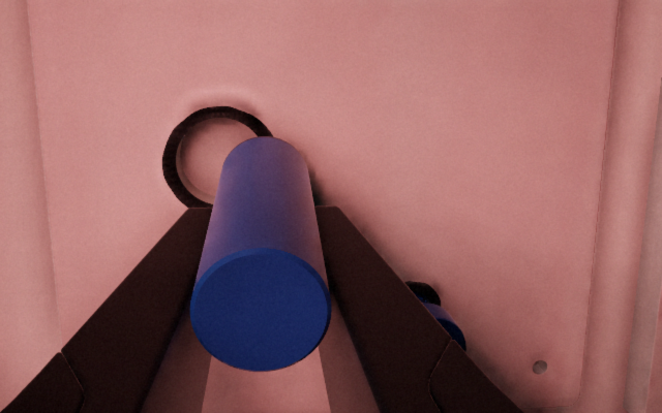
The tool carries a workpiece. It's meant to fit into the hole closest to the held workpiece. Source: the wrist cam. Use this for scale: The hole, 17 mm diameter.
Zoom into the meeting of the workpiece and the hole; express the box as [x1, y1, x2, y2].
[160, 80, 420, 340]
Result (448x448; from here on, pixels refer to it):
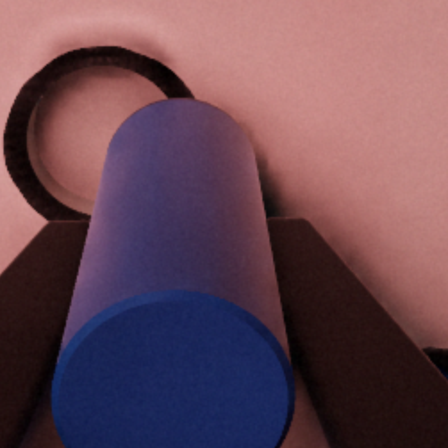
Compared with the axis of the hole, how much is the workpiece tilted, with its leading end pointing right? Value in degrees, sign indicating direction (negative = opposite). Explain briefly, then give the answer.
Leading end at (180, 169)
30 mm back along its center line: (177, 284)
If it were straight, that would be at (186, 240)
The difference has a component of 9.7 px left
At about 12.6 px/mm, that's 9.7 / 12.6 = 0.8 mm
Its tail end leans asin(0.8 / 30) = 2° that way, so its leading end points right
So: 2
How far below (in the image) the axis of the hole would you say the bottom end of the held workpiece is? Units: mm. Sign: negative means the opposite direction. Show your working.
Leading end at (180, 169), hole at (105, 143)
Gap along the axis ≈ 8.1 mm
Pushed straight in, it lands at (179, 155)
Its miss has a component of 13.8 px toward the bottom of the picture
Scale that way ≈ 8.84 px/mm
Offset = 13.8 / 8.84 = 1.6 mm
So: 1.6
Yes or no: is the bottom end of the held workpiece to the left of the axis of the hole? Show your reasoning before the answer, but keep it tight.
Leading end at (180, 169), hole at (105, 143)
Gap along the axis ≈ 8.1 mm
Pushed straight in, it lands at (179, 155)
Its miss has a component of 74.3 px right
Scale that way ≈ 9.07 px/mm
Offset = 74.3 / 9.07 = 8.2 mm
So: no
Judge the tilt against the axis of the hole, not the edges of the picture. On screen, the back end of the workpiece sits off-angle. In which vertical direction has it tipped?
Down
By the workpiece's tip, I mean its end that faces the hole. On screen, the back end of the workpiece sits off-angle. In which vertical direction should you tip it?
Up
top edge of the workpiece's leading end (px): (179, 96)
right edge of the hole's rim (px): (183, 141)
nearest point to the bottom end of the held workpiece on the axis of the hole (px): (101, 156)
